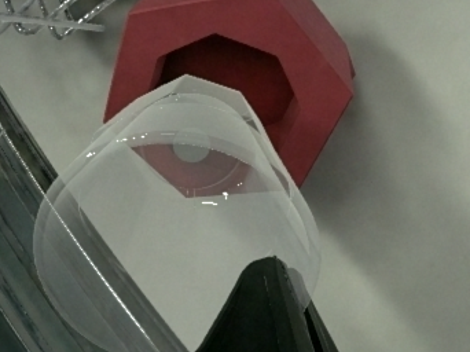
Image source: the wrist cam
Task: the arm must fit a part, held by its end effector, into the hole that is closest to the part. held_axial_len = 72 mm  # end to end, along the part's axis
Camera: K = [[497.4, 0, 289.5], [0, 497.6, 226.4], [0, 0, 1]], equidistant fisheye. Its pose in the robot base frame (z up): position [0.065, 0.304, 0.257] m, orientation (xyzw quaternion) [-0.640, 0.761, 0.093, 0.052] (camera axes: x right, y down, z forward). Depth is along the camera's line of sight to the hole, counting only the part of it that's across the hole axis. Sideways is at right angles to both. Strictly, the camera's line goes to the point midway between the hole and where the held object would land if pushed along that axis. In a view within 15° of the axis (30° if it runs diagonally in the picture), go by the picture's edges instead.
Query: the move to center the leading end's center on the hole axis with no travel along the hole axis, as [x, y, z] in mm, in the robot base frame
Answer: [3.5, -10.4, 3.0]
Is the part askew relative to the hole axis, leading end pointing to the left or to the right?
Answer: Left
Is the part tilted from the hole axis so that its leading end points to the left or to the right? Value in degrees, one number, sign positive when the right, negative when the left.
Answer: -4
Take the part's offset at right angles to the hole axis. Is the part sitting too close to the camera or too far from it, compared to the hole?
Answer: Too far
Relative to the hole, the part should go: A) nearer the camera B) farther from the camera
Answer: A
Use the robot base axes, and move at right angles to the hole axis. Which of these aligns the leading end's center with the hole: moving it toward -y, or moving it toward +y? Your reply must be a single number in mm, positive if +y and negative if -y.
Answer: -10
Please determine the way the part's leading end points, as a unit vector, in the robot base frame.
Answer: [0.52, 0.20, -0.83]
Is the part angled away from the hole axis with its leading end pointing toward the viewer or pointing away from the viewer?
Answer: Away
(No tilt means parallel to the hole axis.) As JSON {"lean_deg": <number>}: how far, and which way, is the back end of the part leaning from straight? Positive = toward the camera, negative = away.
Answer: {"lean_deg": 13}
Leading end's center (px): (192, 141)
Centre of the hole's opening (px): (220, 107)
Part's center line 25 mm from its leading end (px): (187, 174)
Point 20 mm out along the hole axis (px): (211, 139)
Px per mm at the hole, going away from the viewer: 2.4
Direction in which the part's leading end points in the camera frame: [-0.11, -0.54, 0.83]
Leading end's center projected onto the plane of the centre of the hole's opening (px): (197, 125)
